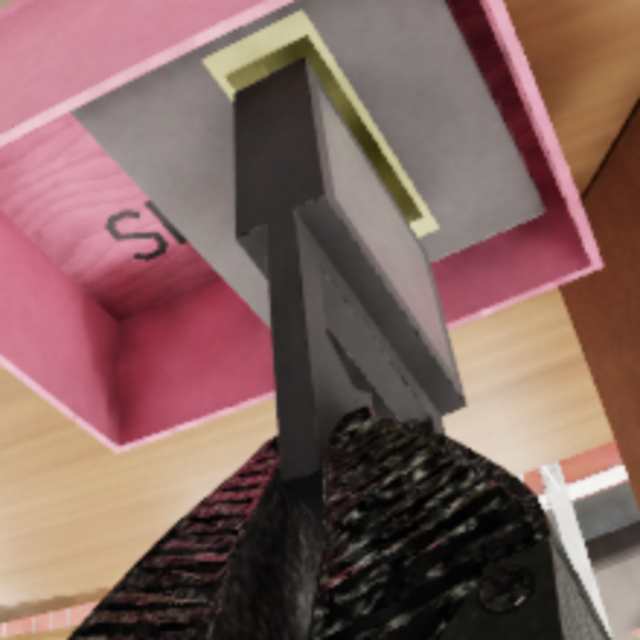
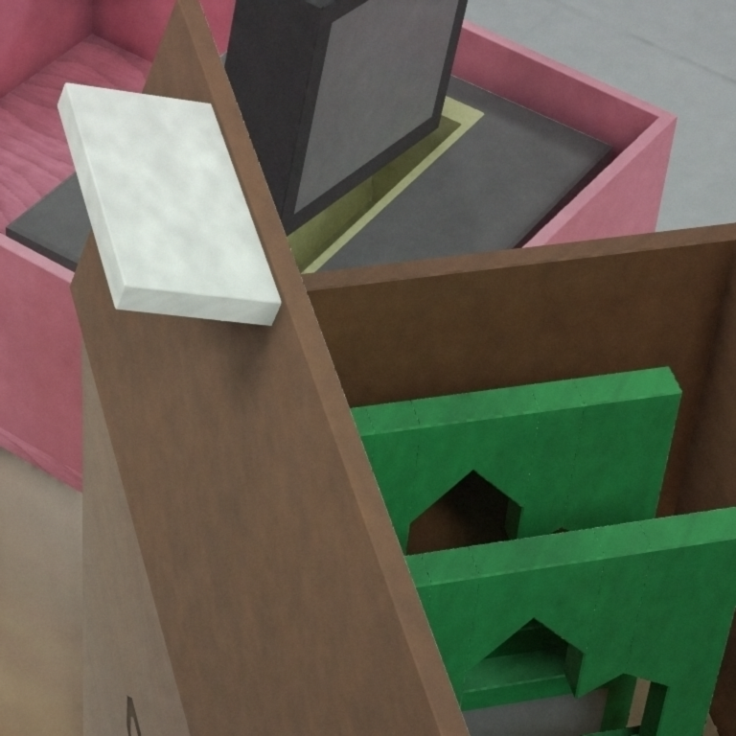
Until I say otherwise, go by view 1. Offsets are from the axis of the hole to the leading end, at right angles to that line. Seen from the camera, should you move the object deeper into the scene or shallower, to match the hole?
Shallower
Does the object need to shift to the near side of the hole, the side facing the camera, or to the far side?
near
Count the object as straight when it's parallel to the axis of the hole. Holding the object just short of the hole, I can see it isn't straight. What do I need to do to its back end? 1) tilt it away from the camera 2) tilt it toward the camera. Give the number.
1
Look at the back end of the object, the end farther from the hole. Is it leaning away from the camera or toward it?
Toward it
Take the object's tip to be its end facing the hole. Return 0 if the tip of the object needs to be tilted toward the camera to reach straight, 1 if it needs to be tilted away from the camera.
0
